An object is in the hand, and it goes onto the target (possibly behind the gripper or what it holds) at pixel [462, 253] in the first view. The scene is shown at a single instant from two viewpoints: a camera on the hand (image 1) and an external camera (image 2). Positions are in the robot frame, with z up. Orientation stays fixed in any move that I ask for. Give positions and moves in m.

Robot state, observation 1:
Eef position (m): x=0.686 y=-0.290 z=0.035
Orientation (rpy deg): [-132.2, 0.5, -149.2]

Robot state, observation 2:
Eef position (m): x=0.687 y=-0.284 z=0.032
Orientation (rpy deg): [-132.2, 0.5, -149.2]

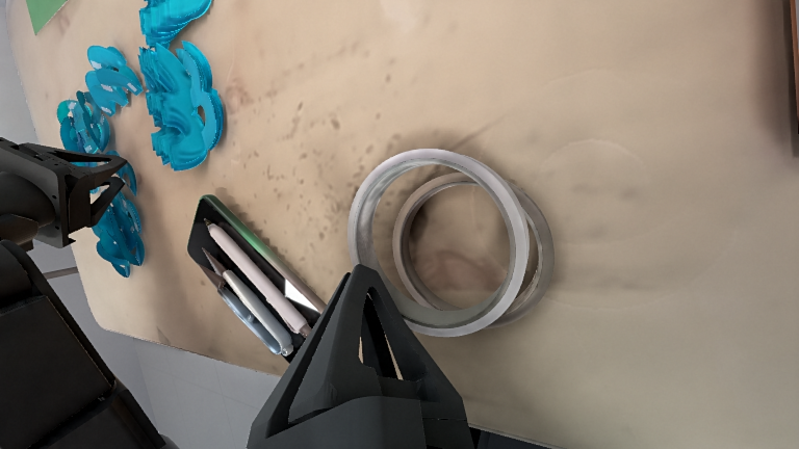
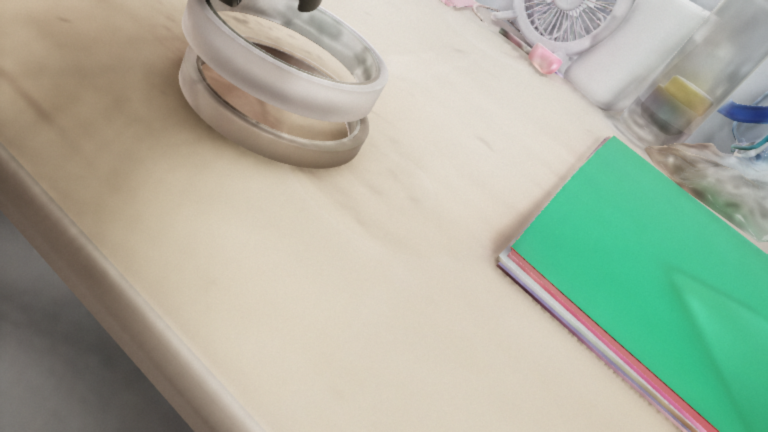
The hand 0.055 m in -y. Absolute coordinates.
x=0.687 y=-0.339 z=0.032
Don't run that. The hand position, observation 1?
x=0.686 y=-0.290 z=0.035
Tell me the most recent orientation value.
[-132.2, 0.5, -149.2]
